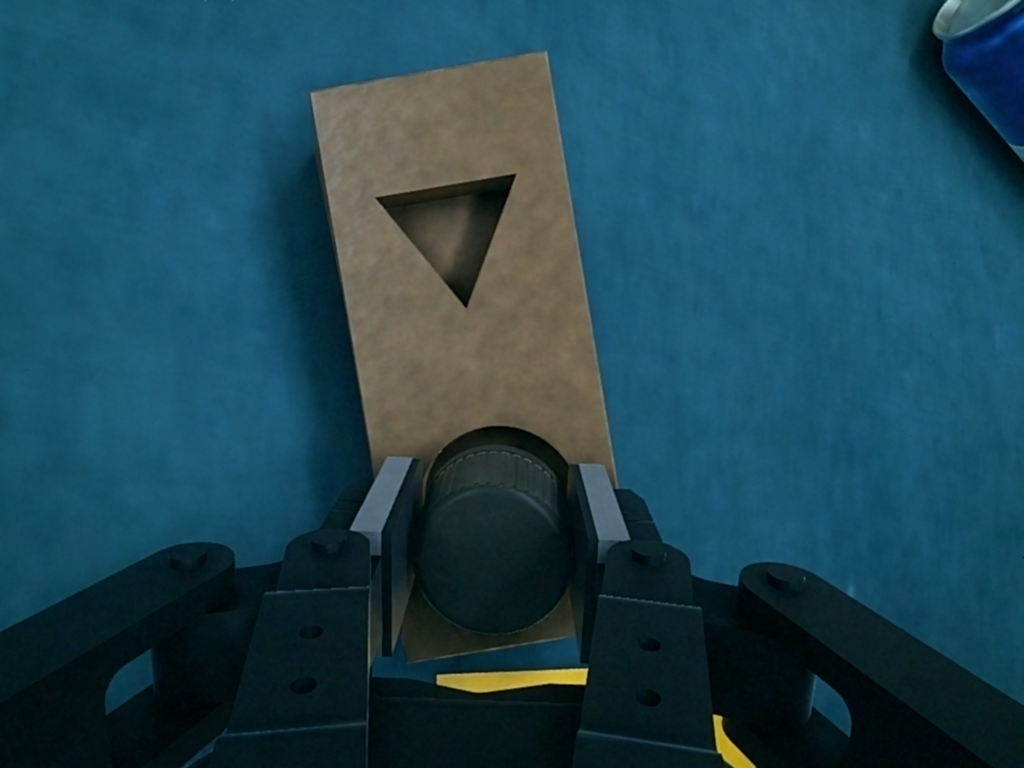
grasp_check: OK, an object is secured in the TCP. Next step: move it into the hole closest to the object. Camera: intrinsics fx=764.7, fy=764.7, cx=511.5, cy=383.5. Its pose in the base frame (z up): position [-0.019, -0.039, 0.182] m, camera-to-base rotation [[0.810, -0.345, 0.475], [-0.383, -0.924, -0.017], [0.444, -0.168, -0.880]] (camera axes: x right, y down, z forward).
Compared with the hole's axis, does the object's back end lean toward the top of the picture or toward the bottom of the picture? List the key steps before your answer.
Leading end at [496, 516]
10 mm back along its center line: [494, 539]
If it were straight, that would be at [495, 526]
The difference has a component of 13.0 px toward the bottom of the picture
At about 5.26 px/mm, that's 13.0 / 5.26 = 2.5 mm
Its back end leans asin(2.5 / 10) = 14° that way, so its leading end points toward the top of the picture
=> Down
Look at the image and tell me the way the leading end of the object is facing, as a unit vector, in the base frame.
[0.57, 0.22, -0.79]
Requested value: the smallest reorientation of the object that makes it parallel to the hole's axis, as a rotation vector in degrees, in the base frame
[-11, 6, -6]
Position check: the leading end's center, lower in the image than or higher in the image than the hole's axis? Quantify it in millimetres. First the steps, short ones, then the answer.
Leading end at [496, 516], hole at [500, 511]
Gap along the axis ≈ 5.9 mm
Pushed straight in, it lands at [497, 510]
Its miss has a component of 0.9 px toward the top of the picture
Scale that way ≈ 4.74 px/mm
Offset = 0.9 / 4.74 = 0.2 mm
=> 0.2 mm higher
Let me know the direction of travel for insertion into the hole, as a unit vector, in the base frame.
[0.49, 0.00, -0.87]
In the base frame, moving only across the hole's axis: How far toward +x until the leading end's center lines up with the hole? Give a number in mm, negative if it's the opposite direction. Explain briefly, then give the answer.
Move to the right ≈ 0.6 mm, along [0.81, -0.38, 0.45]
Move toward the bottom of the picture ≈ 0.2 mm, along [-0.33, -0.92, -0.19]
x: 0.6 × 0.81 + 0.2 × -0.33 = 0.4 mm
=> 0.4
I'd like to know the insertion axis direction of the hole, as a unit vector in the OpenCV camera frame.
[0.01, -0.02, 1.00]
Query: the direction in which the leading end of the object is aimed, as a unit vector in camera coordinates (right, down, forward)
[0.02, -0.27, 0.96]
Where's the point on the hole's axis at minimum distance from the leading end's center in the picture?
[499, 517]
